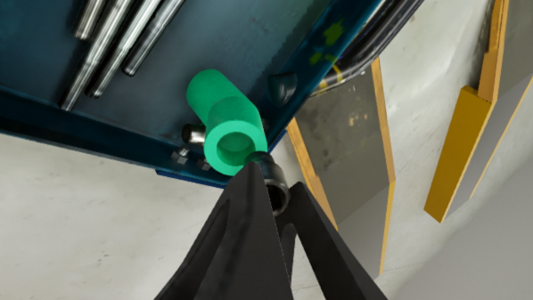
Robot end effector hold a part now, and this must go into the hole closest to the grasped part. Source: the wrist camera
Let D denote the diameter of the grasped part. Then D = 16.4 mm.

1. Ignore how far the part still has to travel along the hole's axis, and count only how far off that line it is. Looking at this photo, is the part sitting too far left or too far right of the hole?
It's sitting too far right.

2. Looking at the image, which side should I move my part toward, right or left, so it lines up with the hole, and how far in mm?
Left, 8.9 mm

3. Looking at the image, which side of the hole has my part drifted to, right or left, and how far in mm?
Right, 8.9 mm

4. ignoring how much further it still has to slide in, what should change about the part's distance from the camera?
make it farther
